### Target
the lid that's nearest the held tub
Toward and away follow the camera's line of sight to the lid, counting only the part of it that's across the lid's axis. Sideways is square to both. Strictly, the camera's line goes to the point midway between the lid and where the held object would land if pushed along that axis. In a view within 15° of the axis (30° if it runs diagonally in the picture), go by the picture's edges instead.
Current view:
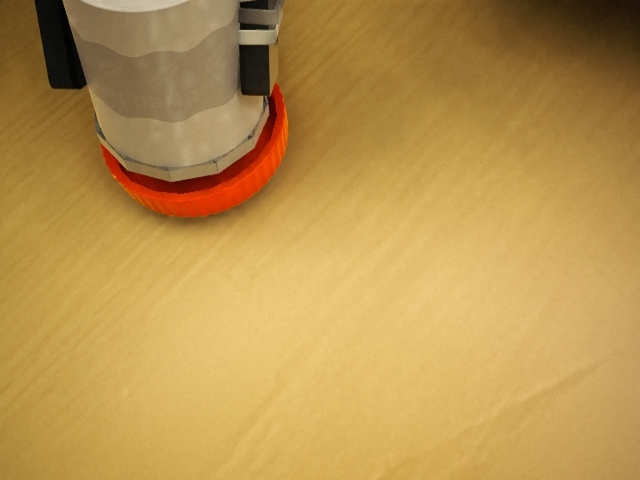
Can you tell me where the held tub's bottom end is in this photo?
(183, 111)
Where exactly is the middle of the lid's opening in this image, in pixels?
(191, 120)
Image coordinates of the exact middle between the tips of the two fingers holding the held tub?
(171, 86)
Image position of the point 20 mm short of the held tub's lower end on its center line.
(170, 56)
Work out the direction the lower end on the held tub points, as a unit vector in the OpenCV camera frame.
[-0.01, 0.50, 0.86]
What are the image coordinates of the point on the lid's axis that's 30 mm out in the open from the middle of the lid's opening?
(155, 40)
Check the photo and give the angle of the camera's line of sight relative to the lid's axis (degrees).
42°
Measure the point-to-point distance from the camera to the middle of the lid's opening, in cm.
18.9 cm
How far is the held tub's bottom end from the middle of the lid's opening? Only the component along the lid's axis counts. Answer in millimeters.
4.7 mm
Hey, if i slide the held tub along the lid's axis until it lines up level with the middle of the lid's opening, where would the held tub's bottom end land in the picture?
(188, 122)
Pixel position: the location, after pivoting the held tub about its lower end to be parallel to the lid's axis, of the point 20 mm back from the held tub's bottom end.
(159, 58)
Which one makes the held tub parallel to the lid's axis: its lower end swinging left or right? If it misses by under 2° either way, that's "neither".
right
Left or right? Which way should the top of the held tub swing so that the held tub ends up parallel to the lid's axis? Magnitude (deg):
left, 8°
